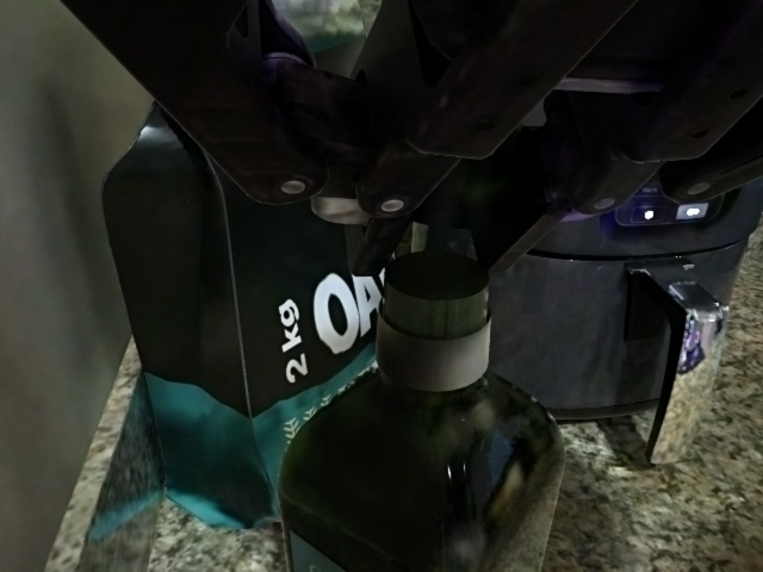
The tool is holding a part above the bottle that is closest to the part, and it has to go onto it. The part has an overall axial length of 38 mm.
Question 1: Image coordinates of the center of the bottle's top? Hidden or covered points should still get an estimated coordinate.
[436, 273]
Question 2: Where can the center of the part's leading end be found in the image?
[441, 203]
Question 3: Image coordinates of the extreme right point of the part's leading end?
[504, 211]
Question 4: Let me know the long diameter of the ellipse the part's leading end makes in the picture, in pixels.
127 px
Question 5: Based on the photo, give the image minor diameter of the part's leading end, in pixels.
44 px
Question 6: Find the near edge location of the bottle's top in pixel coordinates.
[434, 300]
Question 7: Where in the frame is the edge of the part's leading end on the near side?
[440, 227]
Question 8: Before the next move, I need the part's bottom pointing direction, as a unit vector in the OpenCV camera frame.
[-0.09, 0.87, 0.49]
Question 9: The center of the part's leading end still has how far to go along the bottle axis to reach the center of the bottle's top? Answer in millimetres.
20 mm
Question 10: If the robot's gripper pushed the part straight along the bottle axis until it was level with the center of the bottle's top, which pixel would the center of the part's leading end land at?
[437, 274]
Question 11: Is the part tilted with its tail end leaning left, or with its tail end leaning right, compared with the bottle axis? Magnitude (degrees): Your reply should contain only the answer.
right, 5°
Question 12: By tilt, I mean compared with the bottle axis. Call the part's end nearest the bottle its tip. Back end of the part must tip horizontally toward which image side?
Left
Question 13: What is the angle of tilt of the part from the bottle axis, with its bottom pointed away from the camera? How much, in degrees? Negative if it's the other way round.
-1
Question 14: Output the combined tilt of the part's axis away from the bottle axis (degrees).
5°
